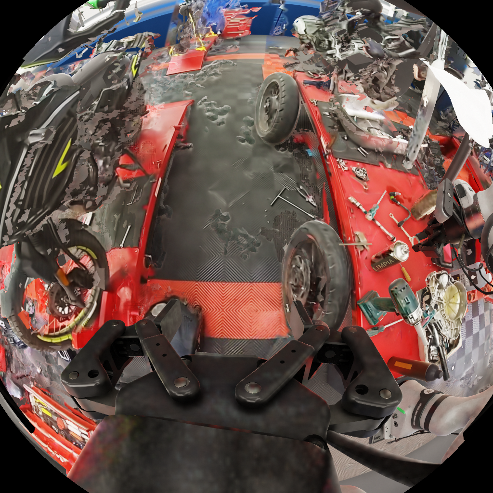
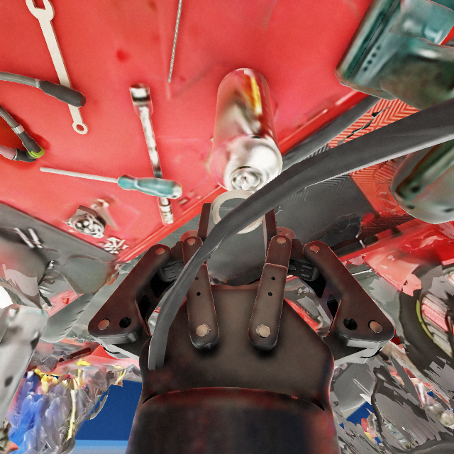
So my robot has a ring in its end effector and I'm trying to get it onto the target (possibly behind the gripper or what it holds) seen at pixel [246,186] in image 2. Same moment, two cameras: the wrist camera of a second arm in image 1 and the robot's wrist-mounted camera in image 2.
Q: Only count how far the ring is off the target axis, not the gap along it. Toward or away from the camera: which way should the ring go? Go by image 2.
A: Away from the camera

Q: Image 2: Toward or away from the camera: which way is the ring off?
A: Toward the camera

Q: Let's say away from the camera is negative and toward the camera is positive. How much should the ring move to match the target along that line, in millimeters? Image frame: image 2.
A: -5.1 mm

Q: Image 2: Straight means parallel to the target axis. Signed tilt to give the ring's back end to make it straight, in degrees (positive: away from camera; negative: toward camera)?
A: +8°

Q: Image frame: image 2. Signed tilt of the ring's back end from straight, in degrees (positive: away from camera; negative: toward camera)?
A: -8°

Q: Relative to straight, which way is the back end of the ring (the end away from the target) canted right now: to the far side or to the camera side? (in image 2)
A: Camera side

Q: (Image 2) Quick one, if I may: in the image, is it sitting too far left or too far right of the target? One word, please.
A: left

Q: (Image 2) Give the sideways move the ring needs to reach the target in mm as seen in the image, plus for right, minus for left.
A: +7.1 mm
